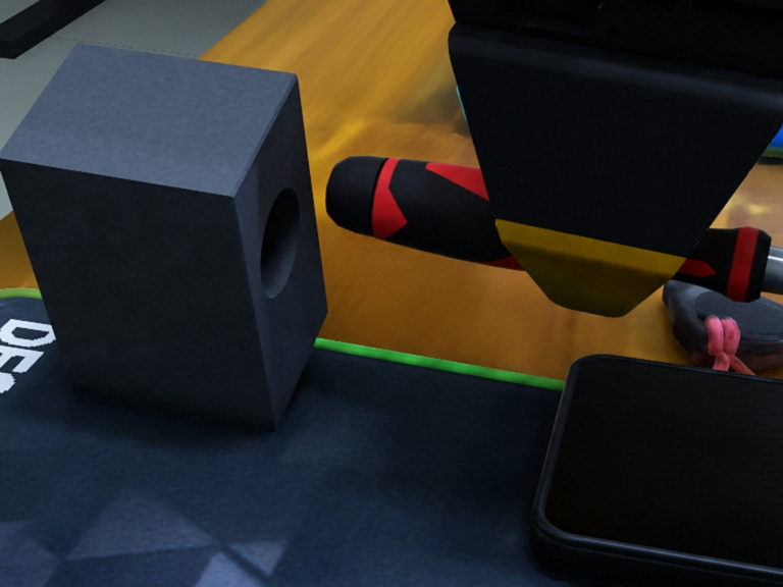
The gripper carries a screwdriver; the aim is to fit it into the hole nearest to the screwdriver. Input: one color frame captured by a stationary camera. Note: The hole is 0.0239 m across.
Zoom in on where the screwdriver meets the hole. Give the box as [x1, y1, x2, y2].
[160, 90, 550, 480]
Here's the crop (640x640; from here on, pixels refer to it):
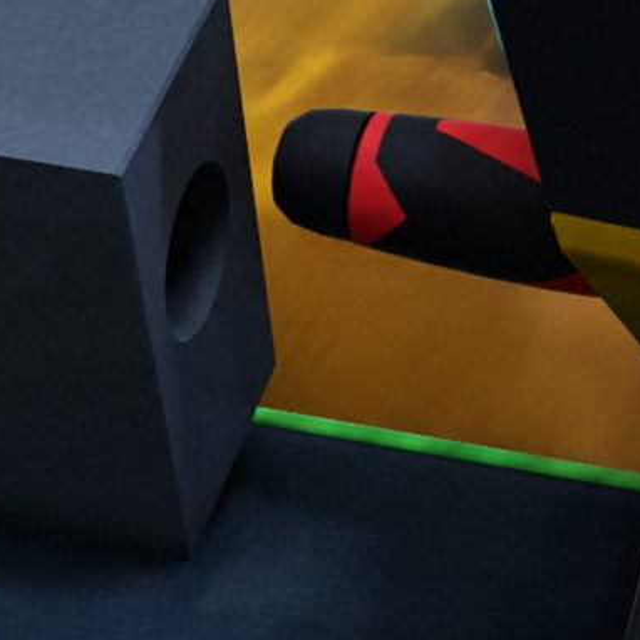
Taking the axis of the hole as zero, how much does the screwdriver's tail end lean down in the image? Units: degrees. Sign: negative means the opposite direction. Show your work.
Leading end at (277, 161)
30 mm back along its center line: (494, 202)
If it were straight, that would be at (494, 196)
The difference has a component of 5.9 px down in the image
At about 7.64 px/mm, that's 5.9 / 7.64 = 0.8 mm
Its tail end leans asin(0.8 / 30) = 2° that way, so its leading end points up in the image
So: 2
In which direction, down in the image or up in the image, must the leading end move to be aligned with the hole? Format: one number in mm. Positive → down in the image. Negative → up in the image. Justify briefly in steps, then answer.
Leading end at (277, 161), hole at (198, 250)
Gap along the axis ≈ 5.2 mm
Pushed straight in, it lands at (240, 155)
Its miss has a component of 101.0 px up in the image
Scale that way ≈ 7.56 px/mm
Offset = 101.0 / 7.56 = 13.4 mm
So: 13.4
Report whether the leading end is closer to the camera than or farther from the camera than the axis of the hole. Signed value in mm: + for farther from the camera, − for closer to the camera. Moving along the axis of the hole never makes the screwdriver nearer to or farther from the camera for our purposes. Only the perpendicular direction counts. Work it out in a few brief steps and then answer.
Leading end at (277, 161), hole at (198, 250)
Gap along the axis ≈ 5.2 mm
Pushed straight in, it lands at (240, 155)
Its miss has a component of 26.6 px farther from the camera
Scale that way ≈ 2.33 px/mm
Offset = 26.6 / 2.33 = 11.4 mm
So: 11.4
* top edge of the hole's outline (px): (213, 160)
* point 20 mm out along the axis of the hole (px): (345, 275)
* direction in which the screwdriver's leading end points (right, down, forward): [-0.95, -0.19, 0.23]
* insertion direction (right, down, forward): [-0.96, -0.17, 0.24]
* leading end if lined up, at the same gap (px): (236, 257)
